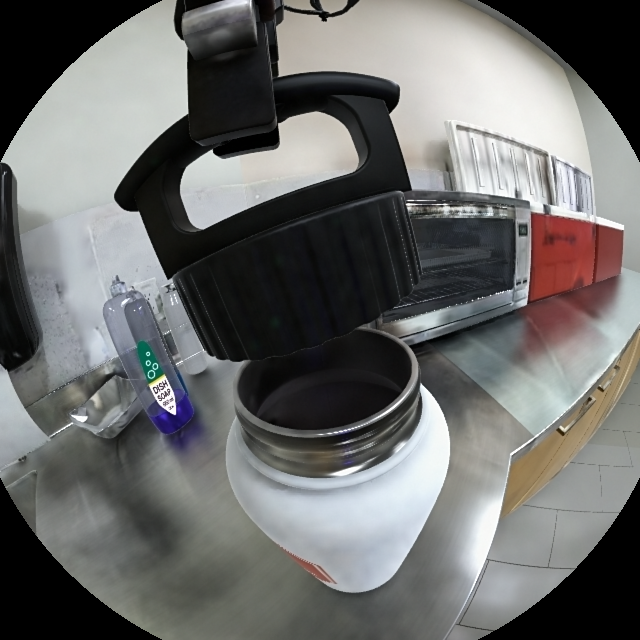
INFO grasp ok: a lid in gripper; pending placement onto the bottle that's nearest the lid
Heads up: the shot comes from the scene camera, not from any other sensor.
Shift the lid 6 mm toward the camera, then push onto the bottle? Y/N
No. Tilt the lid's back end 10.1 deg right and 2.0 deg away from the camera, pivoting on its leading end. Then make that move, and slide it straight on.
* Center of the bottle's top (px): (322, 363)
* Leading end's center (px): (307, 293)
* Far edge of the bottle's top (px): (315, 327)
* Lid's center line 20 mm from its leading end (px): (284, 231)
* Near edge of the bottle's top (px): (335, 433)
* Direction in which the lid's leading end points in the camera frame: [0.32, 0.86, 0.39]
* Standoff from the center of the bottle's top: 22 mm
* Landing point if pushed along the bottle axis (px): (317, 355)
